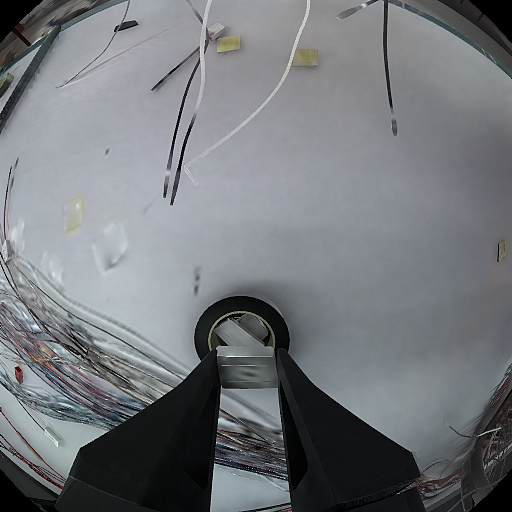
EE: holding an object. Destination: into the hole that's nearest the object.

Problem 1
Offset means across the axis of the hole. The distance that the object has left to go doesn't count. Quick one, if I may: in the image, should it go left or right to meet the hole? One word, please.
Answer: left

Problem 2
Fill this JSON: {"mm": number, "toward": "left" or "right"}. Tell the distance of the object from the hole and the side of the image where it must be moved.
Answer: {"mm": 4.9, "toward": "left"}

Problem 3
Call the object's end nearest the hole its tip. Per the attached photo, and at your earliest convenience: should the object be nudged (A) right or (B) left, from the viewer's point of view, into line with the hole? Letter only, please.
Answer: B

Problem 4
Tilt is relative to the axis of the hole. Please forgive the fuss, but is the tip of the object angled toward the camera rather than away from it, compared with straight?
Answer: Yes
